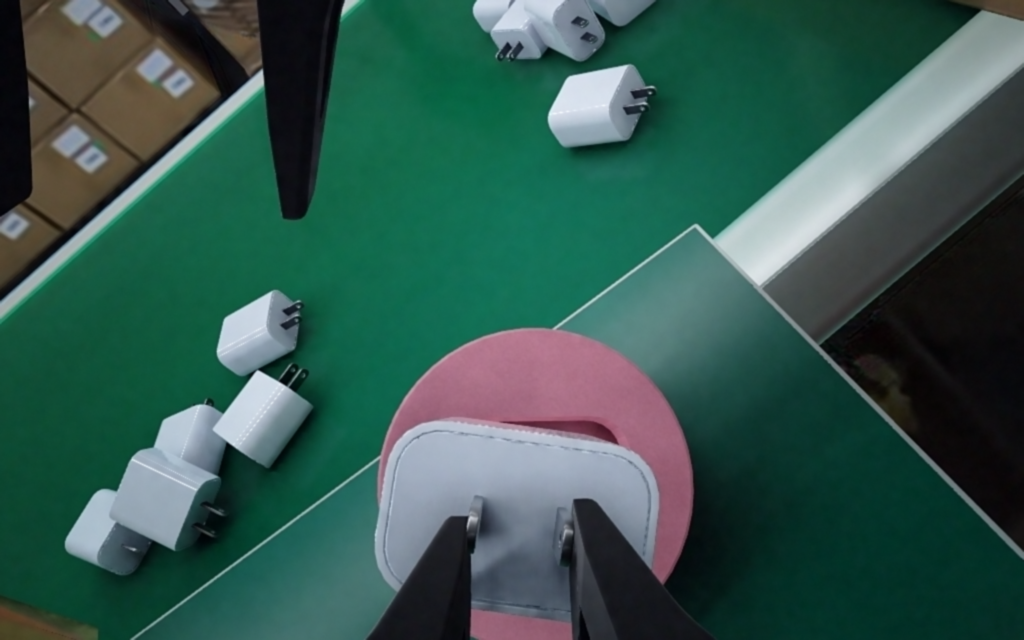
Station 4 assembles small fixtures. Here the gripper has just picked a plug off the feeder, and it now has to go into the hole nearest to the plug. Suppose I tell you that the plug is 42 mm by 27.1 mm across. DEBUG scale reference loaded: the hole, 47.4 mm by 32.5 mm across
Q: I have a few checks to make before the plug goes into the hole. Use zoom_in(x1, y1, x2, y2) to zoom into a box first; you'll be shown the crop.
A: zoom_in(280, 230, 690, 640)
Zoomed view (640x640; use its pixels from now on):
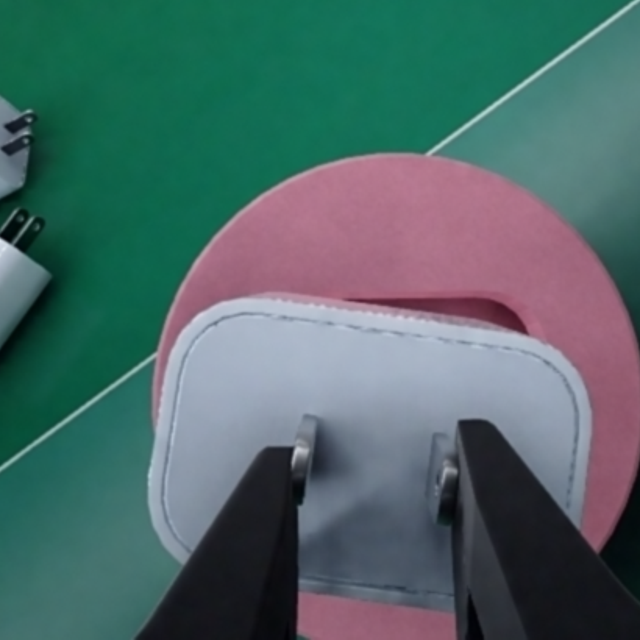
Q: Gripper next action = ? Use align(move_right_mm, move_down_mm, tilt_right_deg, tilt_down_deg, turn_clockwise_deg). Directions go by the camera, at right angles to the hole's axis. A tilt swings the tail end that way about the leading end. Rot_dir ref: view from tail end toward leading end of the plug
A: align(5.4, -1.3, 0, -5, -9)
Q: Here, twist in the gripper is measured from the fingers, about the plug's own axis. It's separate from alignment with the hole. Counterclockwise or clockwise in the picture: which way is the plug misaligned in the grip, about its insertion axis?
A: clockwise
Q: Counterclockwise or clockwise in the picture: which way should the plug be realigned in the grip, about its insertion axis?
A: counterclockwise
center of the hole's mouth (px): (399, 395)
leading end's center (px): (366, 409)
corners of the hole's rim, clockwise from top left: (248, 293), (545, 289), (554, 500), (247, 505)
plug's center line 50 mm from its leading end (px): (372, 468)
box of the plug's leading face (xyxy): [202, 292, 529, 529]
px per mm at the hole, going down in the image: 6.5
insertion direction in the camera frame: [0.00, 0.19, 0.98]
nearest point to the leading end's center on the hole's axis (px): (407, 398)
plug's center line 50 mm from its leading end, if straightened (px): (370, 422)
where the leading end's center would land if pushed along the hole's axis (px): (364, 404)
